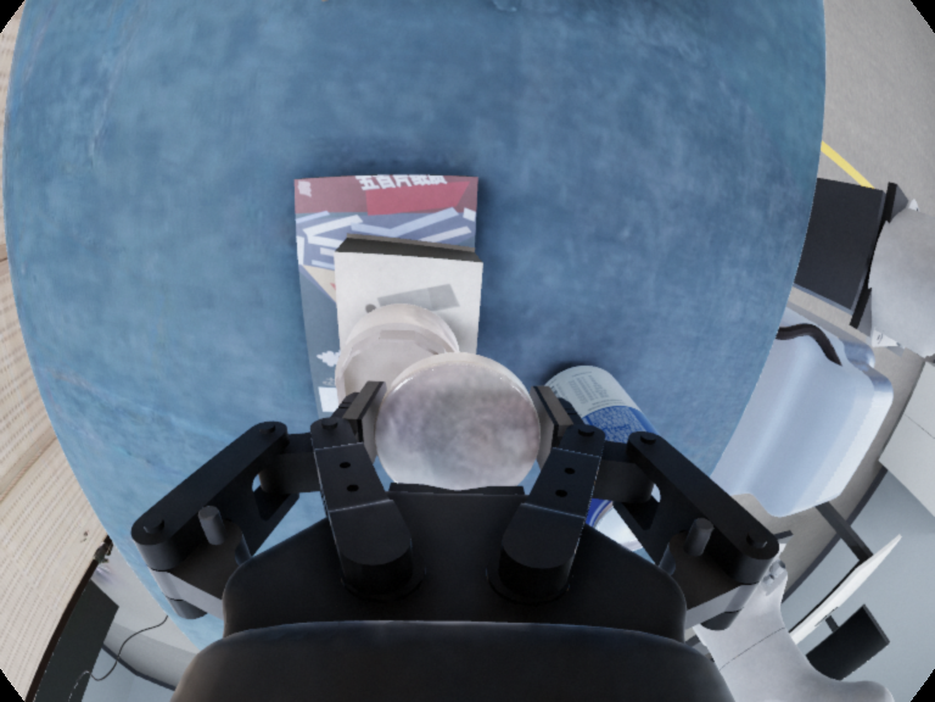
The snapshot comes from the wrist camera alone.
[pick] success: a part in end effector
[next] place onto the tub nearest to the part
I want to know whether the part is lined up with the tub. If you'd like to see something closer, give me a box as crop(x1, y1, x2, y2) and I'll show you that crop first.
crop(300, 260, 660, 620)
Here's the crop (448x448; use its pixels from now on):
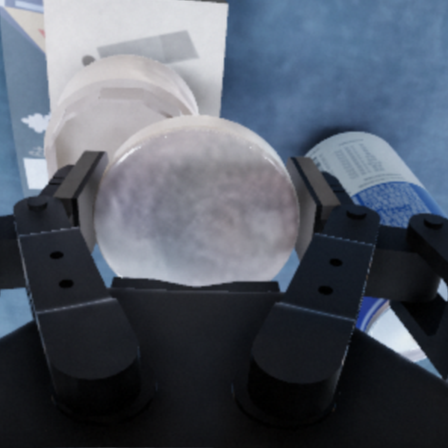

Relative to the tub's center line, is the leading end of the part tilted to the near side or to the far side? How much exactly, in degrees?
9° to the far side

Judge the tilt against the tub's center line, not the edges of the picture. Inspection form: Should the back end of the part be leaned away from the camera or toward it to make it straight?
The back end should be leaned 9° away from the camera.

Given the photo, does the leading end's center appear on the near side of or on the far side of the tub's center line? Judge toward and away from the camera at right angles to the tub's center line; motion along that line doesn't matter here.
Far side

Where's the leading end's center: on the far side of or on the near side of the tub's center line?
Far side

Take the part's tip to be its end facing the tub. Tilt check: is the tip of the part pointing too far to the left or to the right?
right

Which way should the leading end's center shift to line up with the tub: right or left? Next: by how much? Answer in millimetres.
23.2 mm left

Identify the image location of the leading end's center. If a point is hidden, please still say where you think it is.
(196, 207)

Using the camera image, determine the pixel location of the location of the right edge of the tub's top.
(201, 170)

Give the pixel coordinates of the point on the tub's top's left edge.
(44, 169)

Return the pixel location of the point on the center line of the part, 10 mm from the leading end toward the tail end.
(195, 223)

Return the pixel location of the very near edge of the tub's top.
(119, 96)

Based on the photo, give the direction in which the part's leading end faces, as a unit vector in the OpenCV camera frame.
[-0.01, -0.28, 0.96]

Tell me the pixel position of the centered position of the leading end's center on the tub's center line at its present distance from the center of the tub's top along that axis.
(118, 202)

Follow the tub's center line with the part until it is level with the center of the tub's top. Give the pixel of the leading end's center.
(192, 174)

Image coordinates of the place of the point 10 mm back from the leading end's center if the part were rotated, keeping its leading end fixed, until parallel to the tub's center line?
(198, 228)

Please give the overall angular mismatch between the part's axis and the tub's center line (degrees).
10
